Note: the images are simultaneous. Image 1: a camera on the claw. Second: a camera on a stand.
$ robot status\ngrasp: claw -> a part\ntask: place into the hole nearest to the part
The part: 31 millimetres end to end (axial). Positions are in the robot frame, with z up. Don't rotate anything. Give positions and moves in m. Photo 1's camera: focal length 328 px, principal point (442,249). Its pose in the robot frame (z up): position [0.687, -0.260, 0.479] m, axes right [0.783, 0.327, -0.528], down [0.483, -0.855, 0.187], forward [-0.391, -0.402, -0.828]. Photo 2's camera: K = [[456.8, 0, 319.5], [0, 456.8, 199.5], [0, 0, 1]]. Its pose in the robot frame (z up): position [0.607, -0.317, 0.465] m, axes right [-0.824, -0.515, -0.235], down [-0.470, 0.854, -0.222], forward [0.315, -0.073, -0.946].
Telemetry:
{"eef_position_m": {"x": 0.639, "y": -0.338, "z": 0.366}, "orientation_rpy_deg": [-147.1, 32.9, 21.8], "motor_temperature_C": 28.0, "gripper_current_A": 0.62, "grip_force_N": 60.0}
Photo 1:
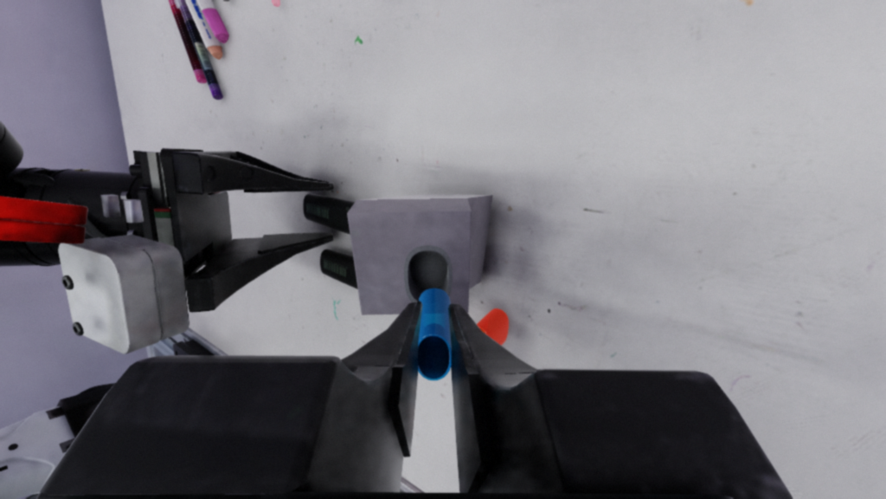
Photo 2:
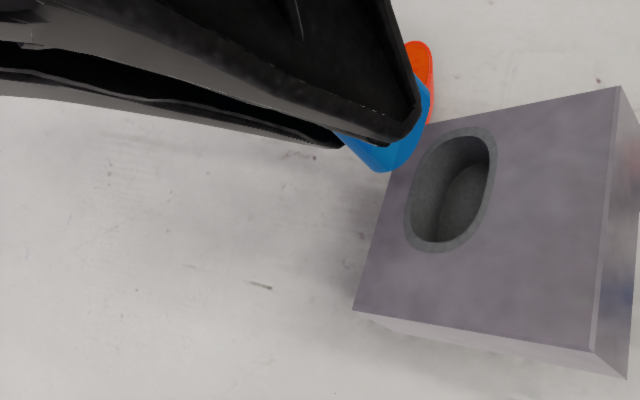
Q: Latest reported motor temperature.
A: 28.0 C

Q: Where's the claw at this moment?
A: {"x": 0.639, "y": -0.338, "z": 0.366}

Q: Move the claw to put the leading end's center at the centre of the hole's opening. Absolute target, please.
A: {"x": 0.622, "y": -0.334, "z": 0.351}
